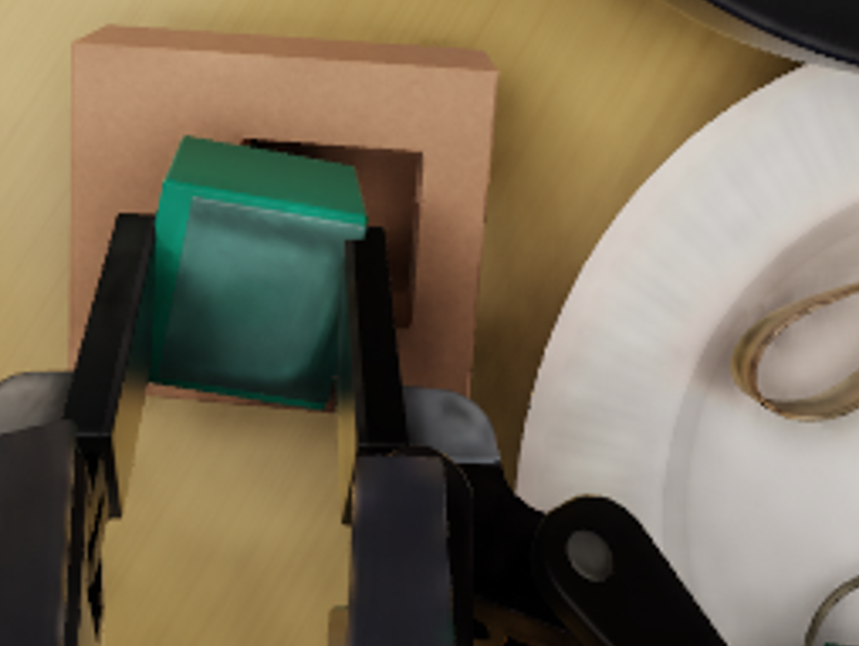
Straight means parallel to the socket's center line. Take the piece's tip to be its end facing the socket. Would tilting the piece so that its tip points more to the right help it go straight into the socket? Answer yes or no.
yes

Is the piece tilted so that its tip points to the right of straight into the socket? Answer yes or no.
no

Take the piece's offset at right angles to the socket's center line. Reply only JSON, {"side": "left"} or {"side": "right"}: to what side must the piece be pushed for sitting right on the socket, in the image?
{"side": "right"}

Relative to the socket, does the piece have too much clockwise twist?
Yes.

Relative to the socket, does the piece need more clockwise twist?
No.

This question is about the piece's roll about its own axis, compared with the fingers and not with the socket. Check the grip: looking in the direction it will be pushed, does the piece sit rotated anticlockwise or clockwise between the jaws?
It sits rotated clockwise between the jaws.

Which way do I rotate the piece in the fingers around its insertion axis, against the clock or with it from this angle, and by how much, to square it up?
Against the clock, 8°

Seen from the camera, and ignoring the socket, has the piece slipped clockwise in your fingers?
Yes
